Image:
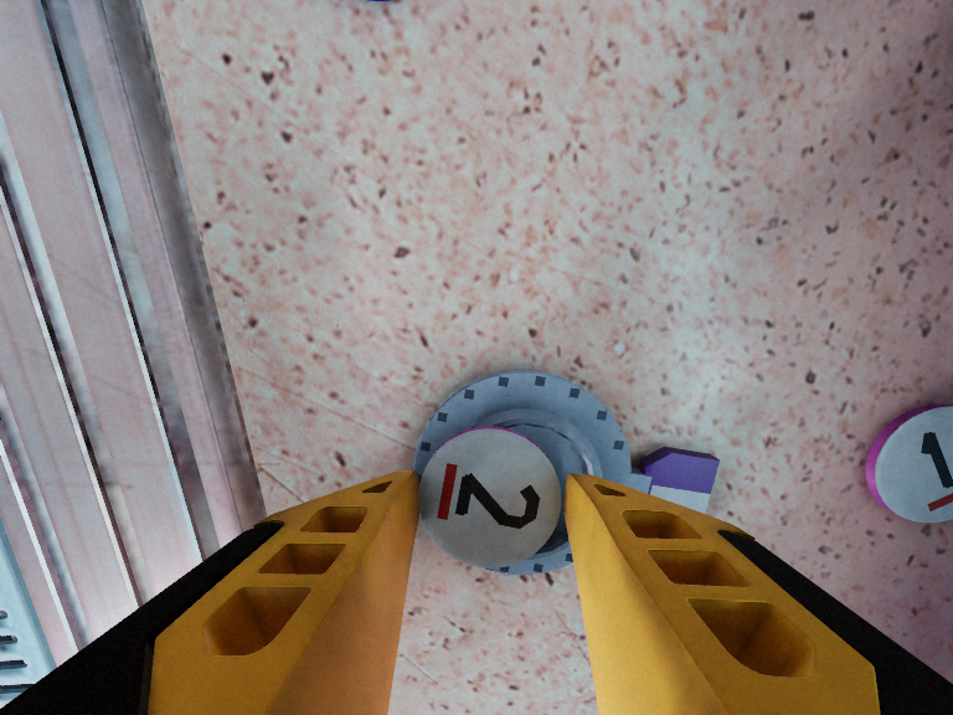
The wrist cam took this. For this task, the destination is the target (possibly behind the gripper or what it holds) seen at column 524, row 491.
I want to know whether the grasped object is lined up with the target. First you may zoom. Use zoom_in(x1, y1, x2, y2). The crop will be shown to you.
zoom_in(310, 340, 650, 680)
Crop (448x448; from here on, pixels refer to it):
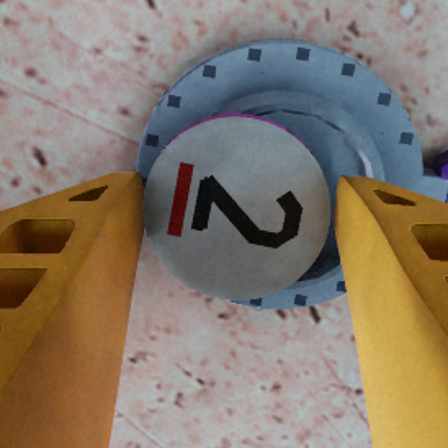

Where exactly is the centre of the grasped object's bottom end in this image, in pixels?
(235, 202)

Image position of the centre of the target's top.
(282, 199)

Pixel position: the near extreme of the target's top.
(269, 101)

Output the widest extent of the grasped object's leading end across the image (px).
182 px

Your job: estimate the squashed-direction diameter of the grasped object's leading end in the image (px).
176 px

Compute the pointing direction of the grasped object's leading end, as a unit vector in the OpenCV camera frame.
[0.03, -0.05, 1.00]

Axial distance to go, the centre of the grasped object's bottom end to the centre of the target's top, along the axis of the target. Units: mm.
5 mm

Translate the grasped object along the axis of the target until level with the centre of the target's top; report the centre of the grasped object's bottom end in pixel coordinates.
(235, 190)

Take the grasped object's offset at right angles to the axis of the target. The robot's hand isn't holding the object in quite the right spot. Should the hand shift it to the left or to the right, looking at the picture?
It should shift it to the right.

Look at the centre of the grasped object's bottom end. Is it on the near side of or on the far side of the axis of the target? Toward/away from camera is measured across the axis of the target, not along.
Near side

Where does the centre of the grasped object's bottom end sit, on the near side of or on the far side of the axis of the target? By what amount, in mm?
Near side, 4 mm

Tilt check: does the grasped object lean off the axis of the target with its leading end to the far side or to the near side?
Far side

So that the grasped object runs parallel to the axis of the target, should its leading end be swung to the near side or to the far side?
Near side
